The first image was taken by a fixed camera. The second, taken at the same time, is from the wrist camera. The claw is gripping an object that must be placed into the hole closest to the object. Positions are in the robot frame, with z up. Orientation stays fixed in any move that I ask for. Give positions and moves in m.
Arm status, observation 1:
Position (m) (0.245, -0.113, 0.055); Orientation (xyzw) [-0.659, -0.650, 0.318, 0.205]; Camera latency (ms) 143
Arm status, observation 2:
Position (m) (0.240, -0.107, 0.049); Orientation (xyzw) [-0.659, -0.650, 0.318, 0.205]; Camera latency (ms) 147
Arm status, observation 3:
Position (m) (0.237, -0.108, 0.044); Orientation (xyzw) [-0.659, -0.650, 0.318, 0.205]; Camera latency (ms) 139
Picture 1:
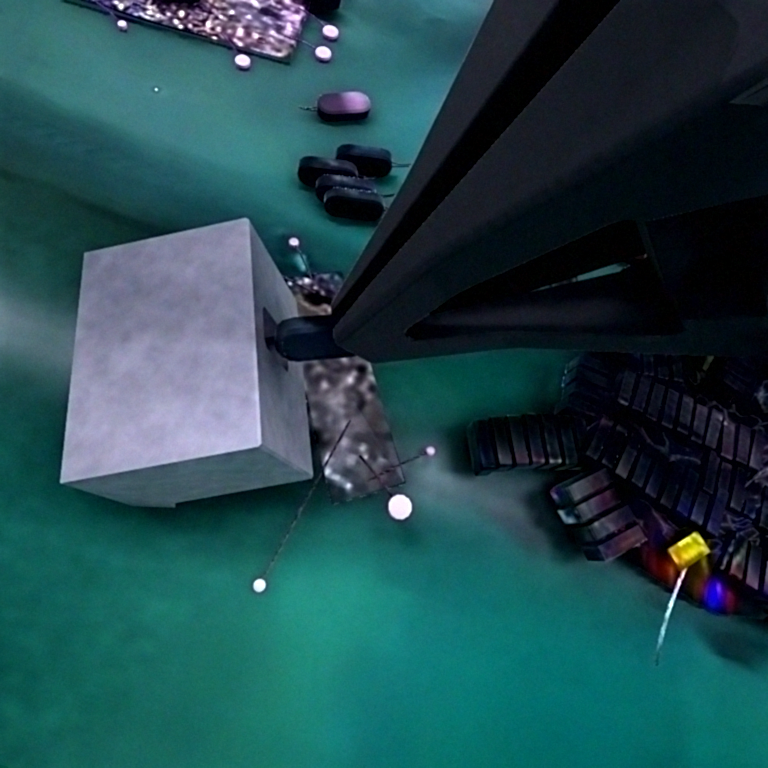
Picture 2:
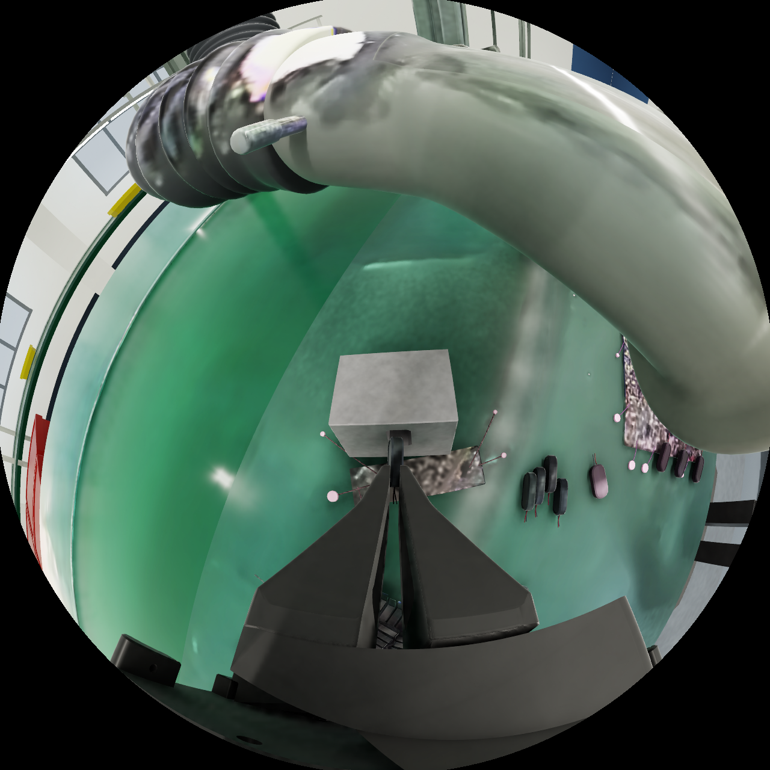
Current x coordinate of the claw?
0.237 m

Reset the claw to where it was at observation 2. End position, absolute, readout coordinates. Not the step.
(0.240, -0.107, 0.049)
